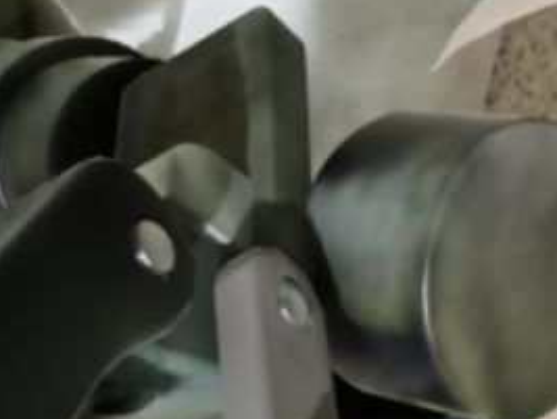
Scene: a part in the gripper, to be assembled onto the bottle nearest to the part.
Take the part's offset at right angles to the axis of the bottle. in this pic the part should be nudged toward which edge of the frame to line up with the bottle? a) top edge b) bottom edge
a
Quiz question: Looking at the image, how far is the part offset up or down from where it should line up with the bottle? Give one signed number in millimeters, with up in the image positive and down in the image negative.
-5.7 mm
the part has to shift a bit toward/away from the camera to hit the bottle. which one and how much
toward, 13.8 mm
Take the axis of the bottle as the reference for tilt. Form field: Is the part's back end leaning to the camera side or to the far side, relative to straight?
The back end leans 11° to the far side.
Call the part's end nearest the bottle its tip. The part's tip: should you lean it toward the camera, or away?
away
